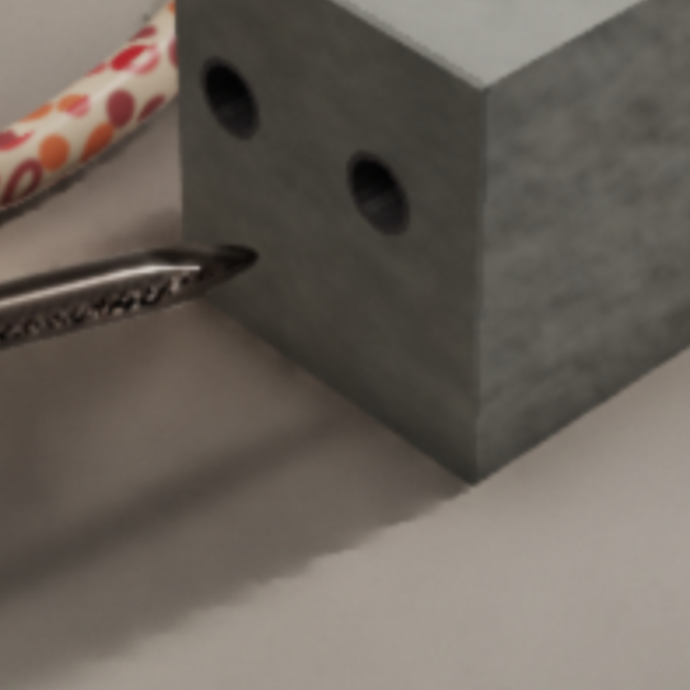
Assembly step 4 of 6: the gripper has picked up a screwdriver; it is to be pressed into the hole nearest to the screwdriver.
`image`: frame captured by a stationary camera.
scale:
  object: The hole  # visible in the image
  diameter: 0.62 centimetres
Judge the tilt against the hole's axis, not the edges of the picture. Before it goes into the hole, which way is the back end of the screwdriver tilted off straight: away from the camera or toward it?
The back end is tilted 5.0° toward the camera.

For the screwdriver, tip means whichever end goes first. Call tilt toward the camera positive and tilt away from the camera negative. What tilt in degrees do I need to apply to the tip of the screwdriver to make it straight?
+5.0°

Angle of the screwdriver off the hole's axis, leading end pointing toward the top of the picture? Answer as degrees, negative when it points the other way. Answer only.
-12.8

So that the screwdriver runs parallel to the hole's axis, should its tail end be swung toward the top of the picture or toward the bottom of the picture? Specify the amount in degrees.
12.8° down

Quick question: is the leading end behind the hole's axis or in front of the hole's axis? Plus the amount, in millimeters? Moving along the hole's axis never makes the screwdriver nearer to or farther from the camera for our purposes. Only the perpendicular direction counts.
0.8 mm behind

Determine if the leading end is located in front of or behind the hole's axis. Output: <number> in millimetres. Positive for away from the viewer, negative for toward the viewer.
+0.8
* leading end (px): x=253, y=256
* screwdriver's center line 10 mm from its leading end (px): x=150, y=281
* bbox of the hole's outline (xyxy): [352, 159, 404, 228]
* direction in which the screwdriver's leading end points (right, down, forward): [0.77, -0.18, 0.61]
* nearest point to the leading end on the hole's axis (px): x=261, y=259
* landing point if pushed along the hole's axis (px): x=369, y=190
